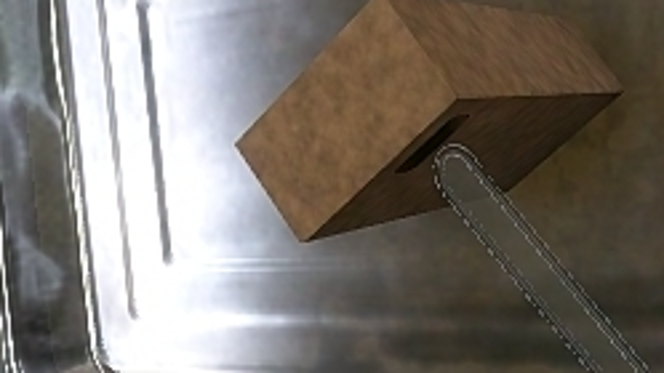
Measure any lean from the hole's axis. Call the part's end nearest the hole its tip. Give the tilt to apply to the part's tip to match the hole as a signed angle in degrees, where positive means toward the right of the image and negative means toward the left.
+4.9°
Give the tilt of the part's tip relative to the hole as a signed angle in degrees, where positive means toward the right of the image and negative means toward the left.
-4.9°
